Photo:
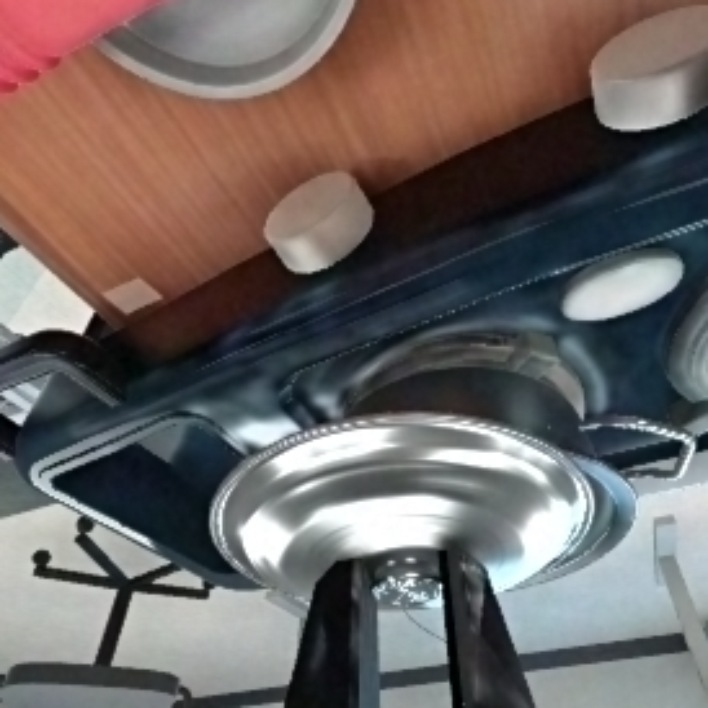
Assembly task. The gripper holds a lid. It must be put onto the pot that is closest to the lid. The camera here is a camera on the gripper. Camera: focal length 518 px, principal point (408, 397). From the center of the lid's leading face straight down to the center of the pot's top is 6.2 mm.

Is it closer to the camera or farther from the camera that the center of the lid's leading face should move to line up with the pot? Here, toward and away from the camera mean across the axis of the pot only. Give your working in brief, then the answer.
Leading end at (403, 527), pot at (464, 538)
Gap along the axis ≈ 6.2 mm
Pushed straight on, it lands at (403, 506)
Its miss has a component of 36.7 px closer to the camera
Scale that way ≈ 1.62 px/mm
Offset = 36.7 / 1.62 = 22.7 mm
Final answer: Farther
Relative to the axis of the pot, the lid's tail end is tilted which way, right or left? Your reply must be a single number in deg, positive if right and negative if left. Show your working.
Leading end at (403, 527)
10 mm back along its center line: (405, 564)
If it were straight, that would be at (405, 565)
The difference has a component of 0.7 px right
At about 4.08 px/mm, that's 0.7 / 4.08 = 0.2 mm
Its tail end leans asin(0.2 / 10) = 1° that way, so its leading end points left
Final answer: 1
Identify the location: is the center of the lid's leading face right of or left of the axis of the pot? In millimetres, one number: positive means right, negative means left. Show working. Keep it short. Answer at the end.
Leading end at (403, 527), pot at (464, 538)
Gap along the axis ≈ 6.2 mm
Pushed straight on, it lands at (403, 506)
Its miss has a component of 58.7 px left
Scale that way ≈ 3.55 px/mm
Offset = 58.7 / 3.55 = 16.5 mm
Final answer: -16.5
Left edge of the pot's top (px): (298, 549)
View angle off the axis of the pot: 65°
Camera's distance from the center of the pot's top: 16.1 cm
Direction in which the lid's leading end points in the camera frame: [-0.05, -0.73, 0.68]
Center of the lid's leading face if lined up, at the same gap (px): (467, 558)
